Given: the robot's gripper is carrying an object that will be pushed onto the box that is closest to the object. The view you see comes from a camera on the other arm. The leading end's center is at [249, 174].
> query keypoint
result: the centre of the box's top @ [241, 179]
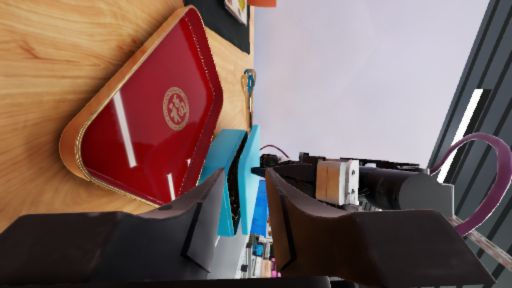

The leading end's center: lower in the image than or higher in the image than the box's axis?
higher

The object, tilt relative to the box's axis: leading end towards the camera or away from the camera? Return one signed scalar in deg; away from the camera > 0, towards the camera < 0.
0
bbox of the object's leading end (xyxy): [236, 121, 255, 240]
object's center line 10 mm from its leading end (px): [253, 175]
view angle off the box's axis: 79°
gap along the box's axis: 18 mm
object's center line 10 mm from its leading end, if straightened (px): [253, 175]
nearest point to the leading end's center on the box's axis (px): [249, 180]
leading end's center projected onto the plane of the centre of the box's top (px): [241, 174]
